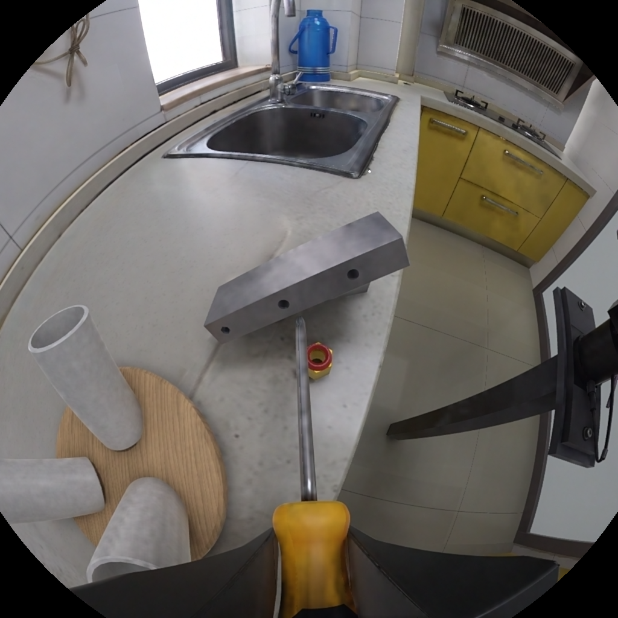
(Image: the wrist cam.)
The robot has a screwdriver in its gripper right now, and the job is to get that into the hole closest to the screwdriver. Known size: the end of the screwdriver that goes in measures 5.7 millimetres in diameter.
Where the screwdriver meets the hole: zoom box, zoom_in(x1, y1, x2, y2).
zoom_in(270, 260, 370, 360)
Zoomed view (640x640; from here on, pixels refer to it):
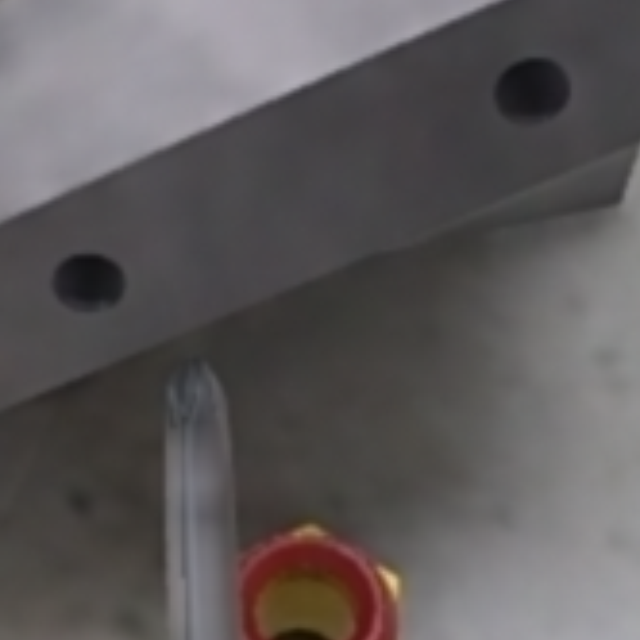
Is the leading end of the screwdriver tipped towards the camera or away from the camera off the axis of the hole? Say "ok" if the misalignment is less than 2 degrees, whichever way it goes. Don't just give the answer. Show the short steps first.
Leading end at [194, 356]
20 mm back along its center line: [200, 511]
If it were straight, that would be at [202, 509]
The difference has a component of 1.1 px away from the camera
At about 8.4 px/mm, that's 1.1 / 8.4 = 0.1 mm
Its tail end leans asin(0.1 / 20) = 0° that way
=> ok
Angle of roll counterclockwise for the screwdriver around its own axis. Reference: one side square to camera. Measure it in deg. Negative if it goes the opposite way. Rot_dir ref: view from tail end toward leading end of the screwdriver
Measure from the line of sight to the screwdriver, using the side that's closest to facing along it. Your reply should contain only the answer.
26
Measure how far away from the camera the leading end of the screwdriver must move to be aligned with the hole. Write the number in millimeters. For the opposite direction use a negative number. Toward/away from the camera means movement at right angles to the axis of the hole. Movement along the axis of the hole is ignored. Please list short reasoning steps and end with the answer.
Leading end at [194, 356], hole at [88, 283]
Gap along the axis ≈ 5.0 mm
Pushed straight in, it lands at [192, 322]
Its miss has a component of 40.3 px away from the camera
Scale that way ≈ 8.38 px/mm
Offset = 40.3 / 8.38 = 4.8 mm
=> -4.8
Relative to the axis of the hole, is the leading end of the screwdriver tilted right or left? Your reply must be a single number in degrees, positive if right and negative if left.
0
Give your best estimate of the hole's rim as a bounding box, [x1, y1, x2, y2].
[51, 253, 126, 312]
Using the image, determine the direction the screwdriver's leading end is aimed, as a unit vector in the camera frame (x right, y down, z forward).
[-0.05, -0.63, 0.78]
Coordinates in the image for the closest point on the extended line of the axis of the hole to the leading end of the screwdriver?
[87, 316]
